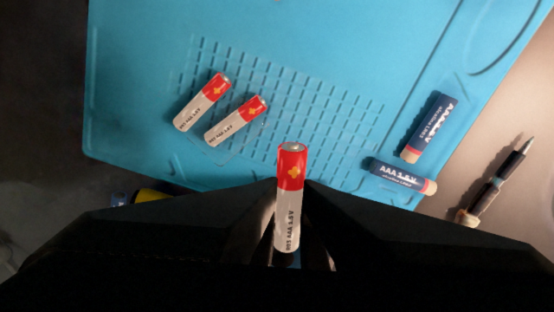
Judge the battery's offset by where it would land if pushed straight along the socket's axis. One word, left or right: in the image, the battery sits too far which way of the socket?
right
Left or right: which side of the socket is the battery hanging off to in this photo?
right
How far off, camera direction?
4.7 mm too close to the camera.
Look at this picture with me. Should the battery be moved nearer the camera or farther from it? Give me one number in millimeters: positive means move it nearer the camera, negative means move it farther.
-4.7 mm
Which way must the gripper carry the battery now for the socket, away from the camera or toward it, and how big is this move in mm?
Away from the camera, 4.7 mm.
